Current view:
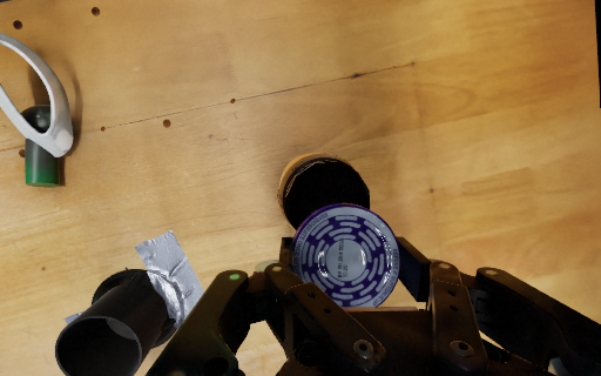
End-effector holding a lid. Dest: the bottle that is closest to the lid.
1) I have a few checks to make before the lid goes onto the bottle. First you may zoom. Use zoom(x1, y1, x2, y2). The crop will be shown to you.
zoom(210, 76, 510, 376)
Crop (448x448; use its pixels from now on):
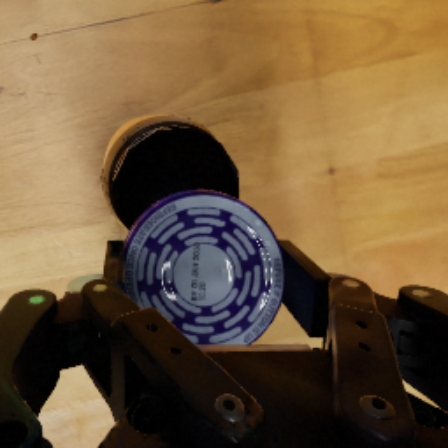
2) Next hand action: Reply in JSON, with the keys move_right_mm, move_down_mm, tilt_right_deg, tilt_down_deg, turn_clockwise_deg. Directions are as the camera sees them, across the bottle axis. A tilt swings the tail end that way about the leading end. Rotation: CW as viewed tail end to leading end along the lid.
{"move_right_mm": -5.5, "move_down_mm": -28.4, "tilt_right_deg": 2, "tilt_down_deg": 10, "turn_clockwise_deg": 0}
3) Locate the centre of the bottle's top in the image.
(177, 192)
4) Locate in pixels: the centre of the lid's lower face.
(199, 270)
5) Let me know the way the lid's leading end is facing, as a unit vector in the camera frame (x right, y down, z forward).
[-0.03, 0.05, 1.00]
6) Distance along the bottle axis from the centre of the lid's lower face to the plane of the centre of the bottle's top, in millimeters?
Hard to tell from nearly end-on: probably 16 to 35 mm. A look from the side would settle it.
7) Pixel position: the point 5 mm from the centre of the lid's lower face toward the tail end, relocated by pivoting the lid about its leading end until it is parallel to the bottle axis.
(202, 275)
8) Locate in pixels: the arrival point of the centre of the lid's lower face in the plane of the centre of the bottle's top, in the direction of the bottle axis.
(188, 251)
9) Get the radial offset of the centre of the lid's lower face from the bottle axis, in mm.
28.9 mm
